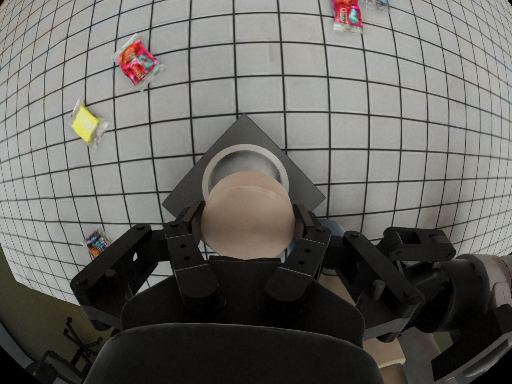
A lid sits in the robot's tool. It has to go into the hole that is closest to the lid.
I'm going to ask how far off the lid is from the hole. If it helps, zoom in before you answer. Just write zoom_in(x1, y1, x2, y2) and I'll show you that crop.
zoom_in(170, 100, 340, 270)
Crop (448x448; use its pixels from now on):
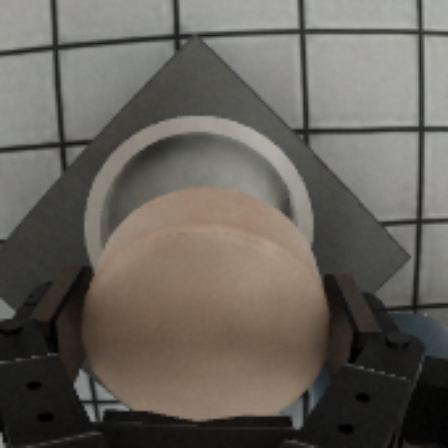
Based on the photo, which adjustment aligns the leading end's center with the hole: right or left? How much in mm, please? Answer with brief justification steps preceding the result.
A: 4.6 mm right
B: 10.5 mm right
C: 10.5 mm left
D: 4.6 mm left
Leading end at x=207, y=290, hole at x=198, y=232
Gap along the axis ≈ 31.0 mm
Pushed straight in, it lands at x=209, y=258
Its miss has a component of 13.7 px right
Scale that way ≈ 2.98 px/mm
Offset = 13.7 / 2.98 = 4.6 mm
=> D
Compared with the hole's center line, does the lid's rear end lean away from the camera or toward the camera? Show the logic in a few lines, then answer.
If it were straight, the lid would be seen about 21° from end-on
It's seen about 31° from end-on
Its rear end leans 31 - 21 = 10° away from the camera, so its leading end points toward the camera
=> Away
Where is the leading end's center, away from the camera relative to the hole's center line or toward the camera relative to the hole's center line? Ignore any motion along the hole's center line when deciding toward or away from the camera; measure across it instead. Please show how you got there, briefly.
Leading end at x=207, y=290, hole at x=198, y=232
Gap along the axis ≈ 31.0 mm
Pushed straight in, it lands at x=209, y=258
Its miss has a component of 25.3 px away from the camera
Scale that way ≈ 2.87 px/mm
Offset = 25.3 / 2.87 = 8.8 mm
=> Away
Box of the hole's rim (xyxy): [100, 132, 297, 324]
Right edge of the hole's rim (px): x=296, y=241
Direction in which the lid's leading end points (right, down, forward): [0.00, -0.45, 0.89]
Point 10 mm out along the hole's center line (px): x=197, y=240
